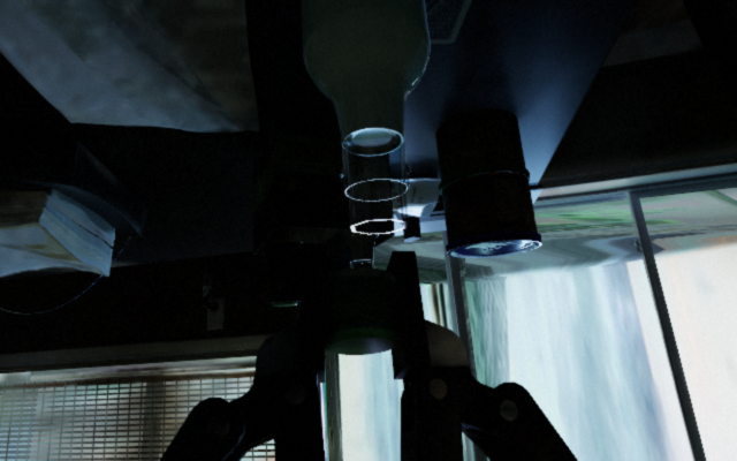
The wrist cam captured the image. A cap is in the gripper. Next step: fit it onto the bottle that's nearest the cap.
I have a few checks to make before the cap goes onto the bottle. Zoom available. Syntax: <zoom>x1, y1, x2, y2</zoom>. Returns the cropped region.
<zoom>220, 170, 440, 390</zoom>
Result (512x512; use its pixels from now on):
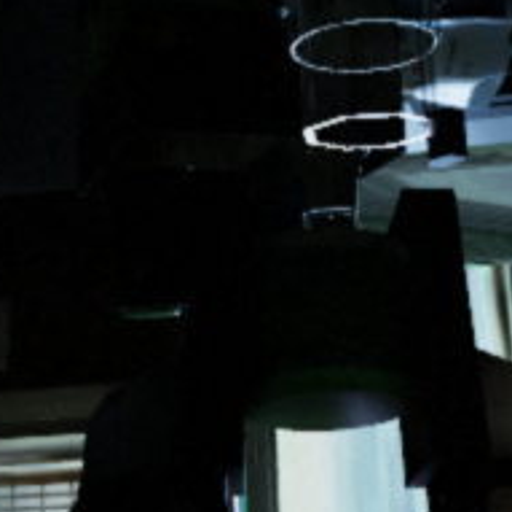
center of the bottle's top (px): [371, 132]
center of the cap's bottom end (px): [323, 264]
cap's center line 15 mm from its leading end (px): [328, 368]
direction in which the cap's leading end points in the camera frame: [-0.06, -0.86, 0.50]
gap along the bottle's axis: 19 mm
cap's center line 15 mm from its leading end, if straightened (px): [329, 373]
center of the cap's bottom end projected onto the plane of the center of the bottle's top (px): [315, 136]
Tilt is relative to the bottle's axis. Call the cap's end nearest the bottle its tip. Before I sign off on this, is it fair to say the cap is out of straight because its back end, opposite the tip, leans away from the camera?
No
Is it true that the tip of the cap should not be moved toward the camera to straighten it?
No
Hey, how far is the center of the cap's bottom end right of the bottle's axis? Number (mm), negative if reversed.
-8
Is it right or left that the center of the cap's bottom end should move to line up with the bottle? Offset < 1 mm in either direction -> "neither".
right
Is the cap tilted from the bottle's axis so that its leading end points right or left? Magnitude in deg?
0.1 degrees right
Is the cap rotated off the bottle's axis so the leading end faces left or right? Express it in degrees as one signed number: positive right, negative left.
0.1
